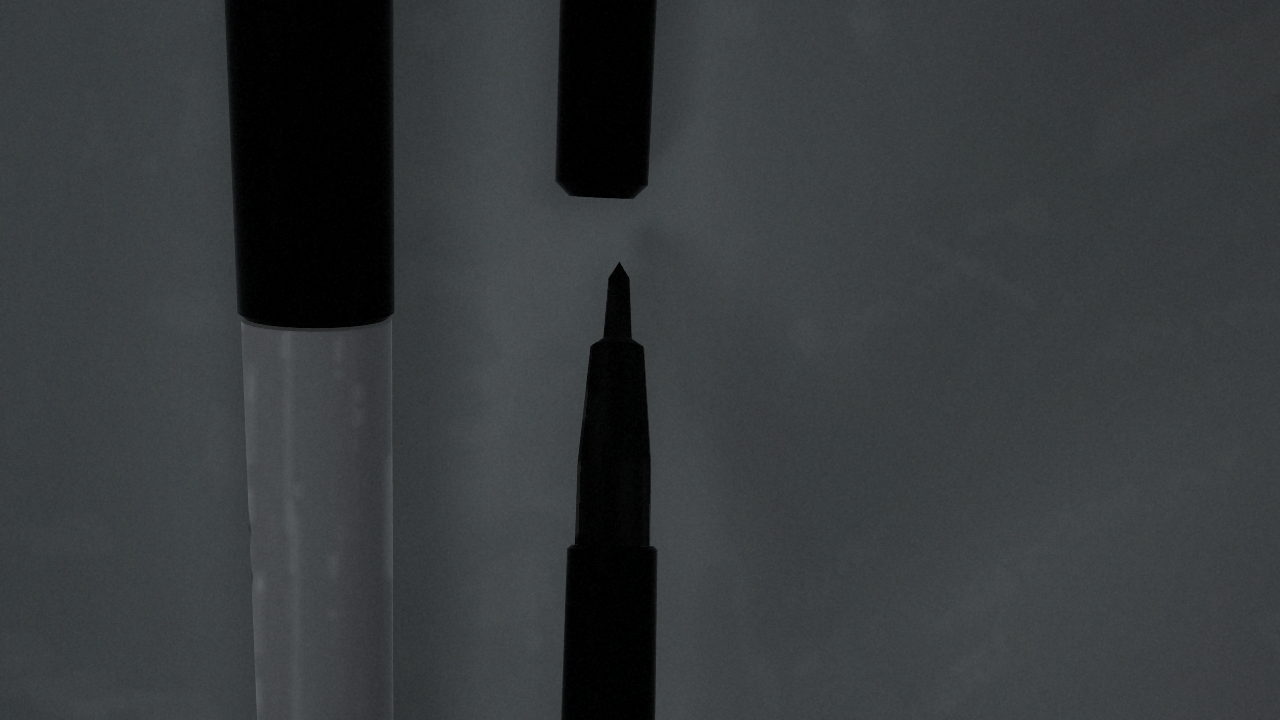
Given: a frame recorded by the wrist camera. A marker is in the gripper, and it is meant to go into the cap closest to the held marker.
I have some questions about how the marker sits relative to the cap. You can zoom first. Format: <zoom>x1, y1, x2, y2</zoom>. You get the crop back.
<zoom>420, 110, 800, 490</zoom>
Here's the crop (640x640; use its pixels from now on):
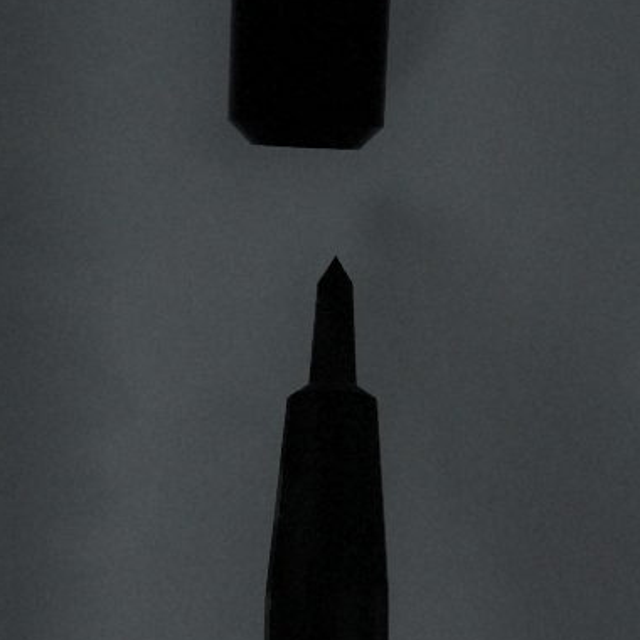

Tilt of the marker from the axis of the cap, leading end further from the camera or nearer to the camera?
Further

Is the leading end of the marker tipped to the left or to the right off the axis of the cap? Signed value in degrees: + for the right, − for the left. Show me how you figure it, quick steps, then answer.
Leading end at [335, 255]
20 mm back along its center line: [328, 551]
If it were straight, that would be at [323, 540]
The difference has a component of 3.7 px to the right
At about 14.82 px/mm, that's 3.7 / 14.82 = 0.2 mm
Its rear end leans asin(0.2 / 20) = 1° that way, so its leading end points to the left
Answer: -1
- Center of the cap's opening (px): [305, 146]
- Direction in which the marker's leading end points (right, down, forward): [0.02, -0.98, 0.21]

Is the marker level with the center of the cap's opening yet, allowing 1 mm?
No
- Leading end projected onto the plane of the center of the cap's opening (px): [340, 147]
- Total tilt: 24°
